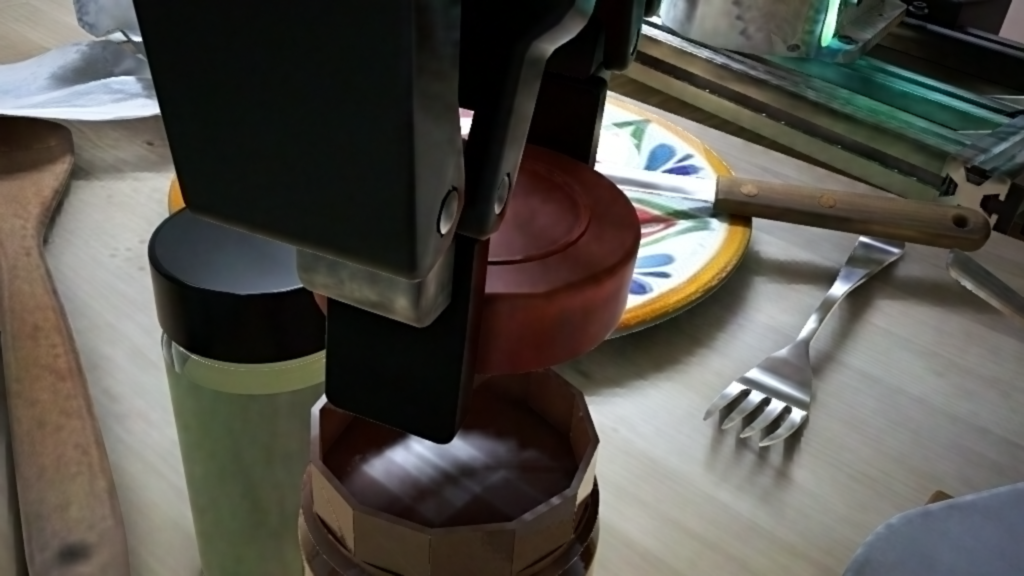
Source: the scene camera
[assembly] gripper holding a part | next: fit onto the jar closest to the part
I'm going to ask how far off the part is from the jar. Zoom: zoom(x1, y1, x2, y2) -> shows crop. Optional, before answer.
zoom(230, 26, 780, 576)
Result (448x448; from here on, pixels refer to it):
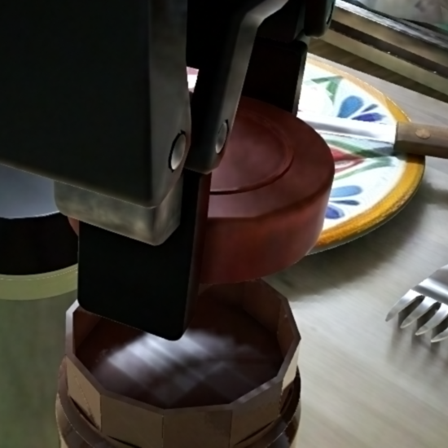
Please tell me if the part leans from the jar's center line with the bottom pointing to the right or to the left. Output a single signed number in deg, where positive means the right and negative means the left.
-2
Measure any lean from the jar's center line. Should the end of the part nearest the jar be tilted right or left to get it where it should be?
right
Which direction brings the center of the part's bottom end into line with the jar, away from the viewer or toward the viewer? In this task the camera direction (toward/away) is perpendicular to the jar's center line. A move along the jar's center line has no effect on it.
toward
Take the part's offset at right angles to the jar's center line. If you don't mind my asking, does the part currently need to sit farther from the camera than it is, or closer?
closer
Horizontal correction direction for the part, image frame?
left
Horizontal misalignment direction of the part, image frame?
right
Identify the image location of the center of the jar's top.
(182, 325)
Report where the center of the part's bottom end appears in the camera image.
(196, 203)
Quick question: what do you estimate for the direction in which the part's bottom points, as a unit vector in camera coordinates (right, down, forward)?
[-0.10, 0.82, 0.56]
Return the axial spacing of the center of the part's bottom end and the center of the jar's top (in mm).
18.1 mm
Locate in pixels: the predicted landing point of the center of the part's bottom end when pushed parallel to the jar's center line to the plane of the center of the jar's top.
(193, 269)
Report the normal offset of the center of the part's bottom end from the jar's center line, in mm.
19.0 mm
